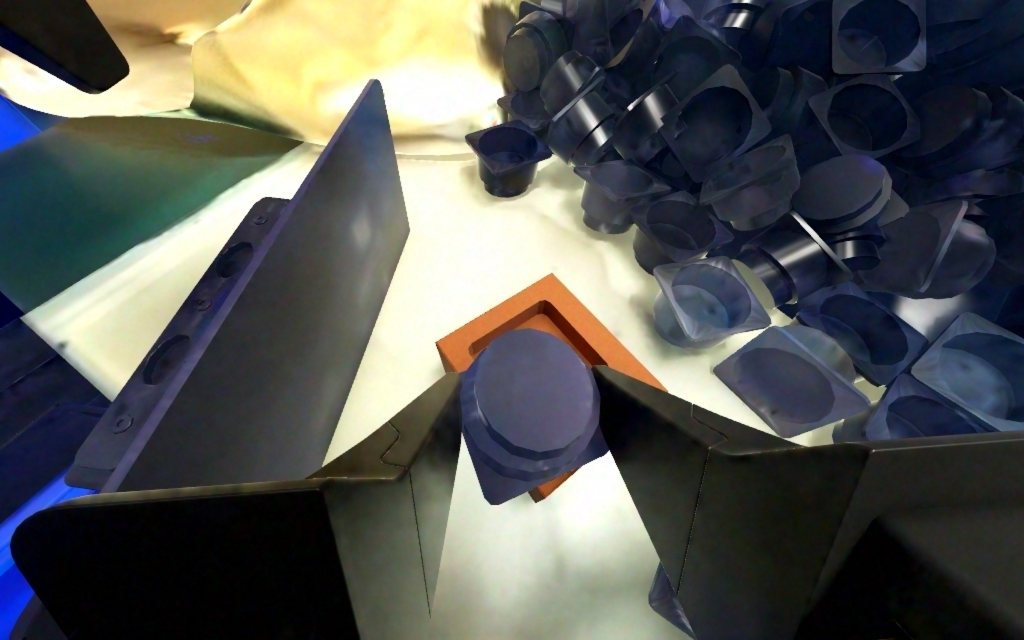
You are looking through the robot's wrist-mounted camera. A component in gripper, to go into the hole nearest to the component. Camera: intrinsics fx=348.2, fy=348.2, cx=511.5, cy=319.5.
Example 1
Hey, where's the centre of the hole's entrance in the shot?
(538, 358)
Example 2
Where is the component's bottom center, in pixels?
(525, 414)
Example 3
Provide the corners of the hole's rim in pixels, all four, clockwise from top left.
(464, 347), (545, 297), (613, 369), (529, 435)
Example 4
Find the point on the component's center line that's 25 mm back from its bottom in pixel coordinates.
(532, 389)
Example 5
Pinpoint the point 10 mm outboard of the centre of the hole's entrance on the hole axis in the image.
(541, 348)
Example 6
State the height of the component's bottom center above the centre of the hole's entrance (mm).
14.9 mm
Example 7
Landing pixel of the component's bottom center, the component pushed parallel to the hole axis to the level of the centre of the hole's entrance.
(522, 425)
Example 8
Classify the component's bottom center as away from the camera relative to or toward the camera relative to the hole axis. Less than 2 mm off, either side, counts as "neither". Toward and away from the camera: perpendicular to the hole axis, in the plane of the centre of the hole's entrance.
toward
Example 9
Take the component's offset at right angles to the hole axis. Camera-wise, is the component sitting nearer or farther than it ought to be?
nearer
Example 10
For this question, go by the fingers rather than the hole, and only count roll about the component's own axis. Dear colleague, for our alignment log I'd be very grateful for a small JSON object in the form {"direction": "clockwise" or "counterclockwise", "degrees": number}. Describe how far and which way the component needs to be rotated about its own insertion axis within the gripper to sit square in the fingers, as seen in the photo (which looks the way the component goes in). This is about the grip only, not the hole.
{"direction": "clockwise", "degrees": 18.8}
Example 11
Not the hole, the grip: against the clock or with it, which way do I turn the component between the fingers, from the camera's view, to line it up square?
with
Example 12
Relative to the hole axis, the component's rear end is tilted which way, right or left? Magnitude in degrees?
0.0 deg
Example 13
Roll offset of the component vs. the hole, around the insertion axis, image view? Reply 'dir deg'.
cw 13.9
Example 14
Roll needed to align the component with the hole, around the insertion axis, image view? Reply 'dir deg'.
ccw 13.9
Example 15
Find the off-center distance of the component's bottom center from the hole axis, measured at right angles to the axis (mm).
27.9 mm
